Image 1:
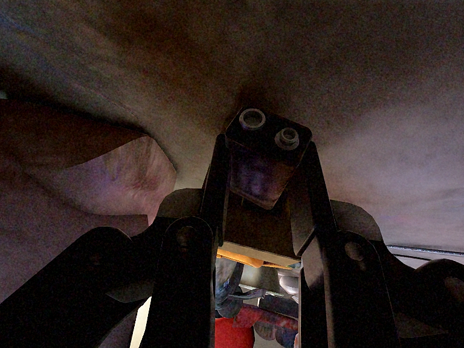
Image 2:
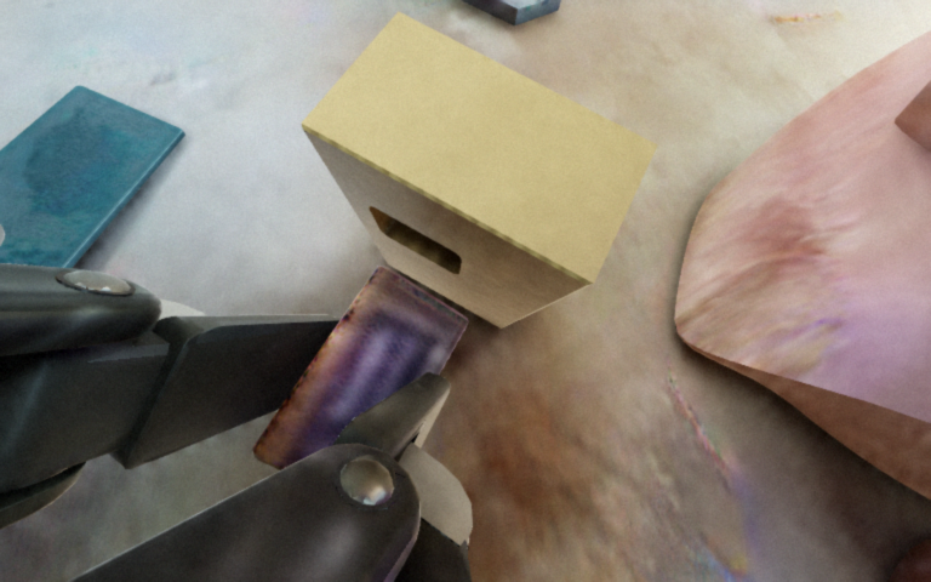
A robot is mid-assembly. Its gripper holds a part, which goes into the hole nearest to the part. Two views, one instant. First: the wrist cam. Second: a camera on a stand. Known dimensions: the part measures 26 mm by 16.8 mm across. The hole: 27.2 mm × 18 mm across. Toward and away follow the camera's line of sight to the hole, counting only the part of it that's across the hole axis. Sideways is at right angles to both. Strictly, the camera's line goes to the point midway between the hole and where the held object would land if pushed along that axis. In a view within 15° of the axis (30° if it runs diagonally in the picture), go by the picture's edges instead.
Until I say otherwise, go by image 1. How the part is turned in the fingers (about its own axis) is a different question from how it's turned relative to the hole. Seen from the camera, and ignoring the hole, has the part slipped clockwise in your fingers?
Yes
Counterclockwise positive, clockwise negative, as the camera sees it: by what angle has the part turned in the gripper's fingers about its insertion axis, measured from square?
-24°
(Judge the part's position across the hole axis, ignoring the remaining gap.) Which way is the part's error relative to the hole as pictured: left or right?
Left
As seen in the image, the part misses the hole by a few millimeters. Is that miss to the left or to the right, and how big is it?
To the left, 8.6 mm
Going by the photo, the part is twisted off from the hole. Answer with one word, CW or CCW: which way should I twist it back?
CCW
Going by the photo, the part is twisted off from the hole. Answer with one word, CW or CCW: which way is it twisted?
CW
